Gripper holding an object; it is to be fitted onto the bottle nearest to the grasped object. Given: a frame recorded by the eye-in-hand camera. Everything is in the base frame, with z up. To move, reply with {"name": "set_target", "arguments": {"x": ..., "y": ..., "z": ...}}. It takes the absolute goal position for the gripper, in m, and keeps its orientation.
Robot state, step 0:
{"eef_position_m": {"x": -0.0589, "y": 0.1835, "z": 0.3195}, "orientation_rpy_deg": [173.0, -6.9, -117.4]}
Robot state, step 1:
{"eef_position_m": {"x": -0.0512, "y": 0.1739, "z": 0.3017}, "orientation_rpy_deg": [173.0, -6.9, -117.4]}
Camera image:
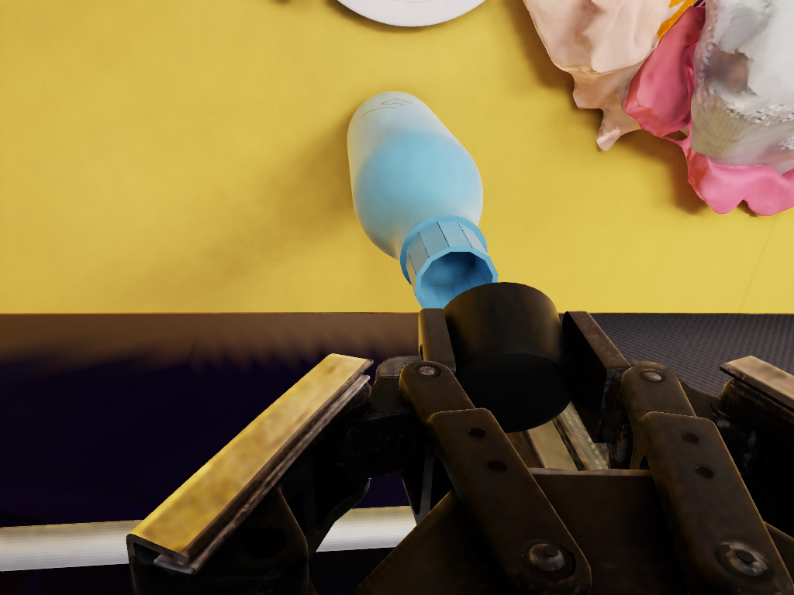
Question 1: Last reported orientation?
[173.0, -6.9, -117.4]
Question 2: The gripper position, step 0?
{"x": -0.0589, "y": 0.1835, "z": 0.3195}
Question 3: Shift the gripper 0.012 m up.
{"name": "set_target", "arguments": {"x": -0.0512, "y": 0.1739, "z": 0.3137}}
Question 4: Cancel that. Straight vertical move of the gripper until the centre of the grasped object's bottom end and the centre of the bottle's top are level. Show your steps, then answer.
Now at {"x": -0.0512, "y": 0.1739, "z": 0.3017}
Move by {"x": 0.0000, "y": 0.0000, "z": -0.0389}
x: -0.0512 + 0.0000 = -0.0512
y: 0.1739 + 0.0000 = 0.1739
z: 0.3017 - 0.0389 = 0.2628
=> {"name": "set_target", "arguments": {"x": -0.0512, "y": 0.1739, "z": 0.2628}}
